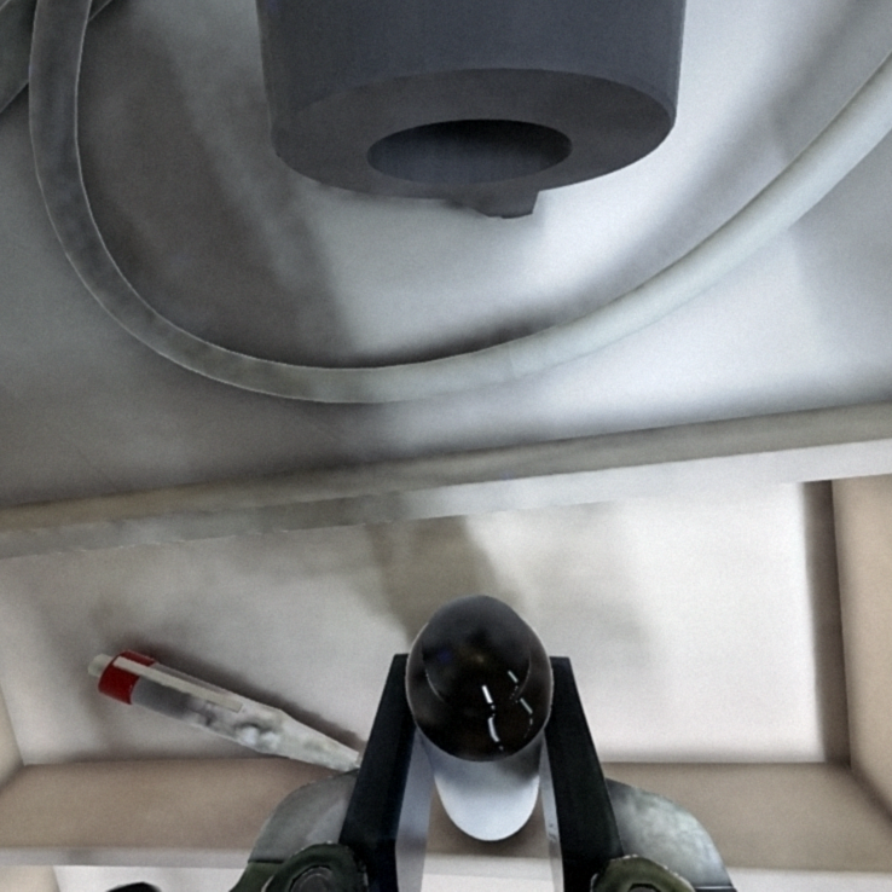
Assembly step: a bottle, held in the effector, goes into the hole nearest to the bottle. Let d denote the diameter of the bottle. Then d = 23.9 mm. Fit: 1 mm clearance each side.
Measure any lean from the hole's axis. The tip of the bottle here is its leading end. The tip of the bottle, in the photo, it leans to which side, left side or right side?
left
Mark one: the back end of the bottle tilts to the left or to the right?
right
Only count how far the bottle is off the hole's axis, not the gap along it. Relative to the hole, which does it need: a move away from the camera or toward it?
away
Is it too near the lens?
Yes
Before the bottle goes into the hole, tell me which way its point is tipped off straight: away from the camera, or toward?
Toward
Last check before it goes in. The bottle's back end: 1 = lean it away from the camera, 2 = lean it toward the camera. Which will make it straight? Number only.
2
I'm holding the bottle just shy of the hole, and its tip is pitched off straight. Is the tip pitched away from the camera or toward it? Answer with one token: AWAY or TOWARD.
TOWARD
